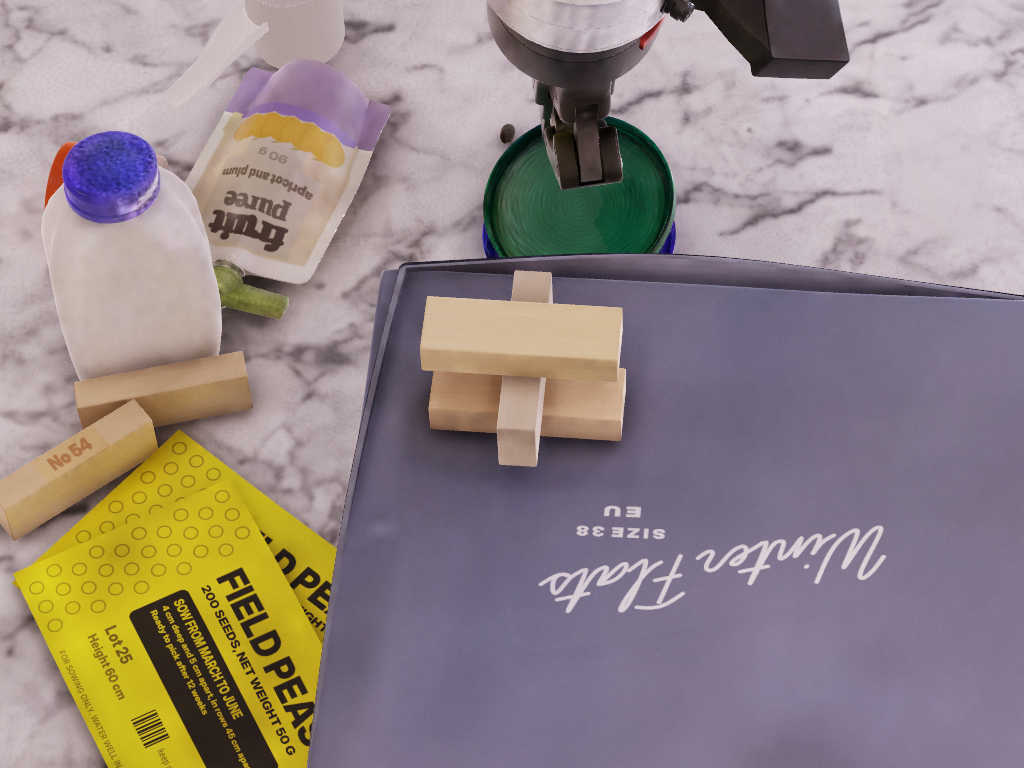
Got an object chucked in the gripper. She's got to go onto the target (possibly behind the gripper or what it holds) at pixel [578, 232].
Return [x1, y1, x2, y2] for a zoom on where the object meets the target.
[380, 20, 760, 400]
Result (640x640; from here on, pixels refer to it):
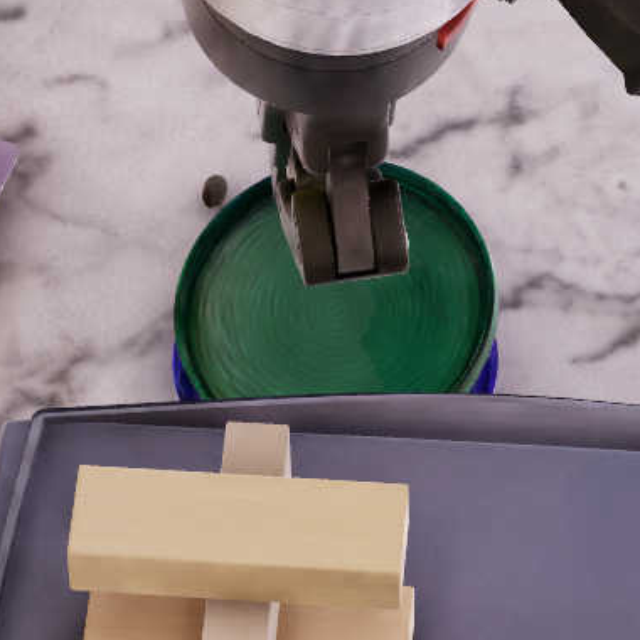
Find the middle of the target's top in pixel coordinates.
(334, 357)
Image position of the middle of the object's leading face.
(339, 314)
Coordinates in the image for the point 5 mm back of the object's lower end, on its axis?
(334, 307)
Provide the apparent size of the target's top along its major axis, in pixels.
324 px
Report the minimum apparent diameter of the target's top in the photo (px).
255 px
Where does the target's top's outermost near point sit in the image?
(337, 490)
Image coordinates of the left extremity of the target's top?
(170, 361)
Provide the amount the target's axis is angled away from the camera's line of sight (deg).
38°
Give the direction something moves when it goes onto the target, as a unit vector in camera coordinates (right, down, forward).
[0.03, 0.57, 0.82]
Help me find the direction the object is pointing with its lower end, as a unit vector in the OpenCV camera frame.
[0.25, 0.33, 0.91]
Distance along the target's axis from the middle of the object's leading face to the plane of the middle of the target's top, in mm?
19.1 mm
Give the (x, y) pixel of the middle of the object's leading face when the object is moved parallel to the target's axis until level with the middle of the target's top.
(339, 357)
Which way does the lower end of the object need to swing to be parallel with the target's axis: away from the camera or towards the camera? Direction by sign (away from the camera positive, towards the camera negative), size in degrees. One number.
-14
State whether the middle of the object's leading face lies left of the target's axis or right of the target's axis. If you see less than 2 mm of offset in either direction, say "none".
none
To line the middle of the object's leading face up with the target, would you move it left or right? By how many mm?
Left, 1.3 mm
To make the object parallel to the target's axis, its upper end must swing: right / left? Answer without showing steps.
Right
